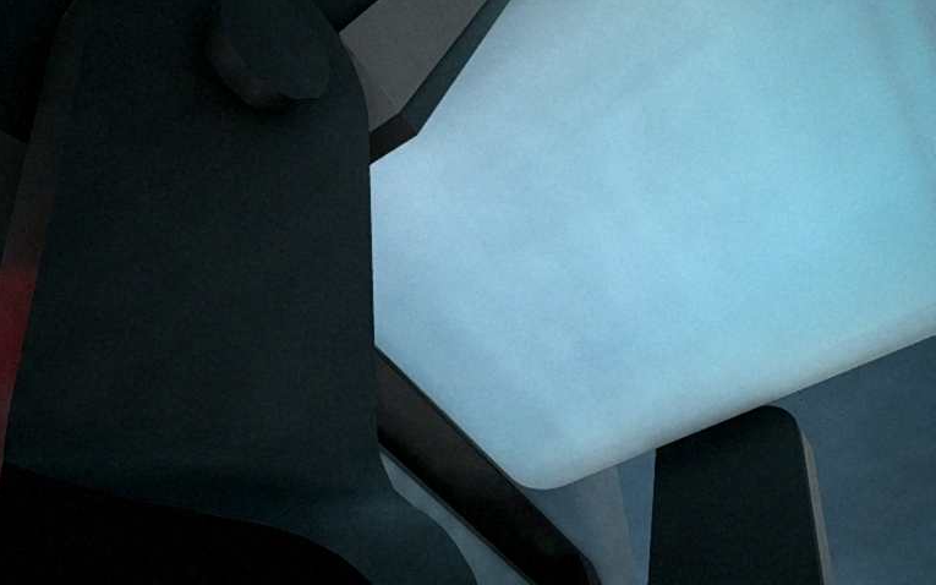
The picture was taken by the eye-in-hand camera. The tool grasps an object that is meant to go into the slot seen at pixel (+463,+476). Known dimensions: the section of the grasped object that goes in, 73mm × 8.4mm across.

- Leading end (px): (407, 370)
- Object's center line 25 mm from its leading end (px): (539, 296)
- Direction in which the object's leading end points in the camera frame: [-0.80, 0.48, 0.37]
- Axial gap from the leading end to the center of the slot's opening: 0.3 mm
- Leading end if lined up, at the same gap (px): (465, 476)
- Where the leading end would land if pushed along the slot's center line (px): (406, 371)
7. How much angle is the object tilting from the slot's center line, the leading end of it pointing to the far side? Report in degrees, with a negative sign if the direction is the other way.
+0.3
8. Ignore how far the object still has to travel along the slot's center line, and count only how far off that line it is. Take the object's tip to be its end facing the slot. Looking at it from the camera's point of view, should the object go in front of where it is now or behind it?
behind
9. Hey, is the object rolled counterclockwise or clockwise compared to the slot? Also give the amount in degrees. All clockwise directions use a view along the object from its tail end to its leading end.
0.9° counterclockwise
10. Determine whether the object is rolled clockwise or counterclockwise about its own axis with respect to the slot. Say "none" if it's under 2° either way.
none
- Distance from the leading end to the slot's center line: 18.9 mm
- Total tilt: 0.4°
